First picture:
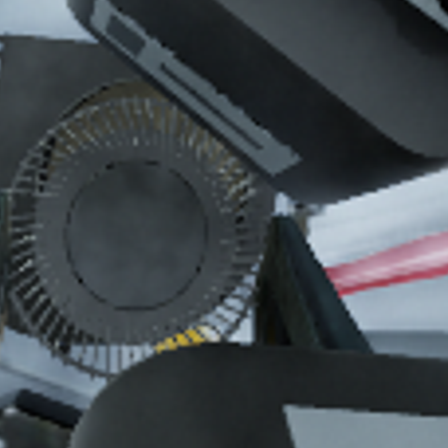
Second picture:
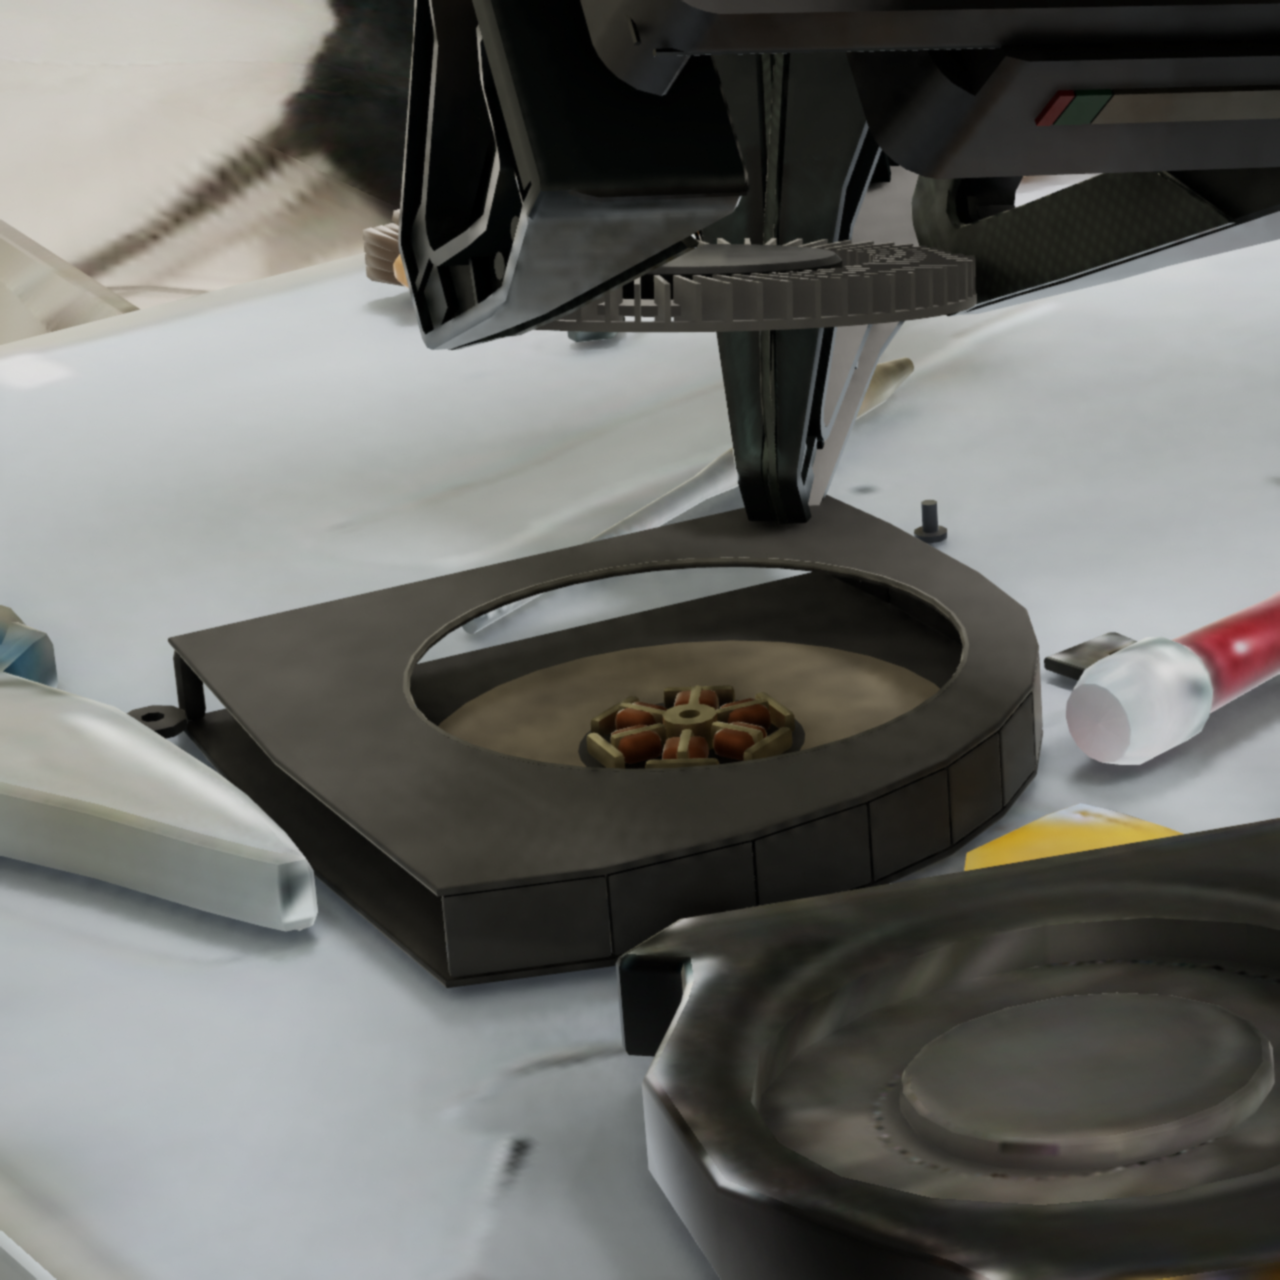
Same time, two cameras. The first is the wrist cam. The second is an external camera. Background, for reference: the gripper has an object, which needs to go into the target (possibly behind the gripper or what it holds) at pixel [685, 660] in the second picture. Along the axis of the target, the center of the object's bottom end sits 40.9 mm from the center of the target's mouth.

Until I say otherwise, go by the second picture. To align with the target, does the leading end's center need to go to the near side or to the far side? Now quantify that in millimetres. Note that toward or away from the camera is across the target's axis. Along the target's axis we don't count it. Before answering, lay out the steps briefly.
Leading end at [695, 305], target at [685, 660]
Gap along the axis ≈ 40.9 mm
Pushed straight in, it lands at [721, 663]
Its miss has a component of 5.6 px to the near side
Scale that way ≈ 3.46 px/mm
Offset = 5.6 / 3.46 = 1.6 mm
So: far side, 1.6 mm
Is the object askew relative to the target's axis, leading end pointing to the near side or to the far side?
near side
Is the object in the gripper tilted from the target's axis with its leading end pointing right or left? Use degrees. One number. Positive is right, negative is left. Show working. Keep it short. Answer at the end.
Leading end at [695, 305]
10 mm back along its center line: [694, 210]
If it were straight, that would be at [689, 214]
The difference has a component of 5.7 px right
At about 9.52 px/mm, that's 5.7 / 9.52 = 0.6 mm
Its tail end leans asin(0.6 / 10) = 3° that way, so its leading end points left
So: -3
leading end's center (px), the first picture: [135, 231]
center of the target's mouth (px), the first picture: [141, 185]
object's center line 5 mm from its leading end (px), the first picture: [137, 233]
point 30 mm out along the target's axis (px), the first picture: [129, 206]
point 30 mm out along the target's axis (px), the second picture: [666, 400]
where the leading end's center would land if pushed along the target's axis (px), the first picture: [150, 197]
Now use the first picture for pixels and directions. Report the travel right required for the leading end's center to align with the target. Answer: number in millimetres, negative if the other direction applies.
-2.6
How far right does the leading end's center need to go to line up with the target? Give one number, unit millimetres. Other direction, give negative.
-2.6
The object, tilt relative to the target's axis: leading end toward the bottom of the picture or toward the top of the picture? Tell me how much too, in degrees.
down, 9°
